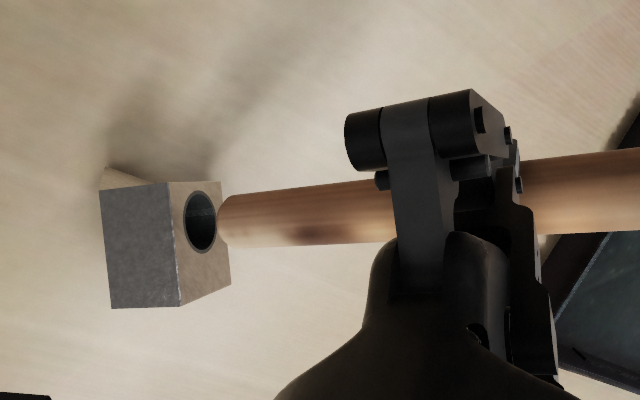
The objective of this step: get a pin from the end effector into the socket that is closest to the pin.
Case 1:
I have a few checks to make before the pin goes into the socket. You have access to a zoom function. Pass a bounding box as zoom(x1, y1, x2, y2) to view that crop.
zoom(160, 100, 460, 400)
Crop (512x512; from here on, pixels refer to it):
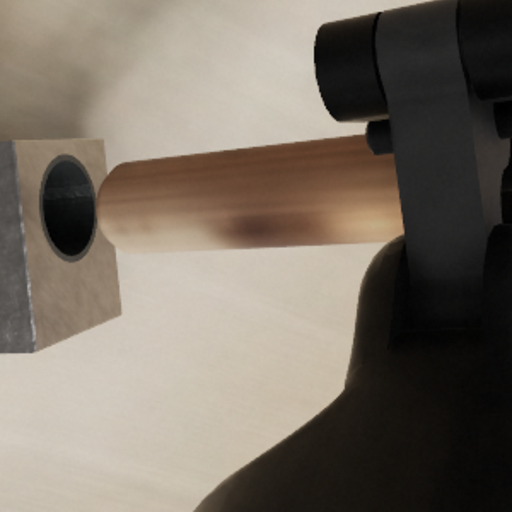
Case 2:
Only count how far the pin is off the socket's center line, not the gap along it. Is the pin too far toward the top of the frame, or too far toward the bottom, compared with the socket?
Too far toward the bottom
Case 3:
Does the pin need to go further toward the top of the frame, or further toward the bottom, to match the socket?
Further toward the top
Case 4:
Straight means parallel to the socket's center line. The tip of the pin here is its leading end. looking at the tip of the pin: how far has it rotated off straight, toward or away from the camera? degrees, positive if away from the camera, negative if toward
+13°
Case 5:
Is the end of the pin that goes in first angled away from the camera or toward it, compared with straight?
away
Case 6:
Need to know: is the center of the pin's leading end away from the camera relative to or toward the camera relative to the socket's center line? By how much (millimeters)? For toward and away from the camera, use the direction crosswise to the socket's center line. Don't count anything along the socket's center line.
0.4 mm toward
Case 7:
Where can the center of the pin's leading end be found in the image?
x=121, y=208
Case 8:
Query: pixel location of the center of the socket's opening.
x=70, y=208
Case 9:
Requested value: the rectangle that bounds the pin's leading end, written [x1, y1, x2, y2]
[93, 168, 147, 249]
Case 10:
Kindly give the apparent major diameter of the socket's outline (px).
95
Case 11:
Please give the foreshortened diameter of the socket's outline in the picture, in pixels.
51
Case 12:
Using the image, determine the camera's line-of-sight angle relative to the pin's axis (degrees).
49
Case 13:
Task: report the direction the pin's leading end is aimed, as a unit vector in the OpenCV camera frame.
[-0.86, 0.09, 0.51]
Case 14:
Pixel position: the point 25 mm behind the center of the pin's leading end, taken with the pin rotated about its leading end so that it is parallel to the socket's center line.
x=200, y=201
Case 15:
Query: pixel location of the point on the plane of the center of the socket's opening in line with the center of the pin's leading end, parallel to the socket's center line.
x=69, y=213
